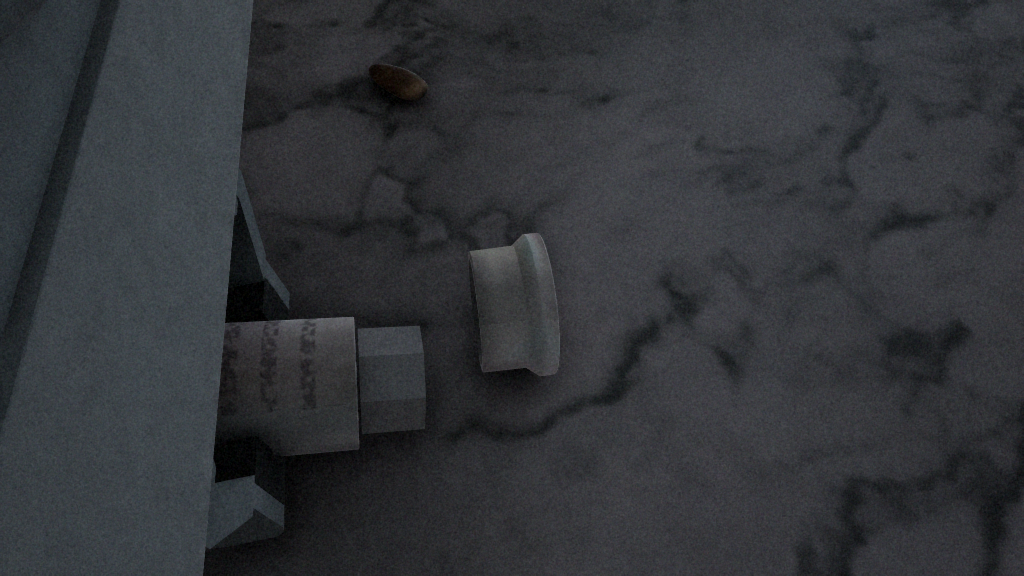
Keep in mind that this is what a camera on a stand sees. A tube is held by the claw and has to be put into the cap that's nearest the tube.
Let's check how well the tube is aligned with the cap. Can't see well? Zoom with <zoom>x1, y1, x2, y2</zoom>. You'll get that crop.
<zoom>180, 160, 540, 520</zoom>
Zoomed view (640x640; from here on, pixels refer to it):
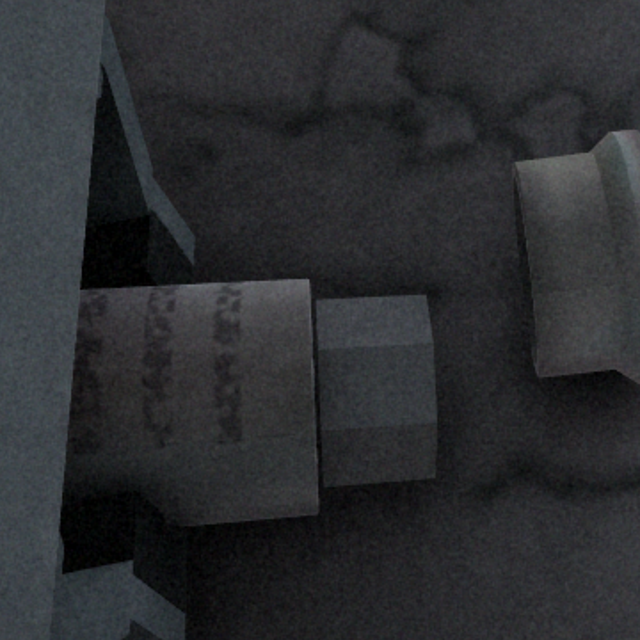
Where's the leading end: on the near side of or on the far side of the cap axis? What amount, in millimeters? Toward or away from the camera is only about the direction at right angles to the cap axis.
Can't tell exactly from this view: probably between 20.0 mm to the near side and 4.0 mm to the near side. A closer look or another angle would help.
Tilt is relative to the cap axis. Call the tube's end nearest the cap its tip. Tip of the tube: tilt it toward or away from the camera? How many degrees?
Toward, 7°
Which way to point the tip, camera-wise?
Toward the camera.
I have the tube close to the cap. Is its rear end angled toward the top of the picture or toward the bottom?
Top
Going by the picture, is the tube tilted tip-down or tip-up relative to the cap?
tip-down
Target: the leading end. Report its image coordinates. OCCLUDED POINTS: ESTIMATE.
(428, 386)
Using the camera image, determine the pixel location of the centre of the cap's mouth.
(524, 269)
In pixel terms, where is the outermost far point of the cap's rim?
(520, 274)
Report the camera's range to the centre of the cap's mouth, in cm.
16.3 cm
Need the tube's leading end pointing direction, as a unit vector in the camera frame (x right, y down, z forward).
[0.97, -0.04, 0.22]
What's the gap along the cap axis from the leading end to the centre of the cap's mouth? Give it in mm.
14.1 mm
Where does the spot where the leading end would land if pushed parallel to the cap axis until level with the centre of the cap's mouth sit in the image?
(539, 372)
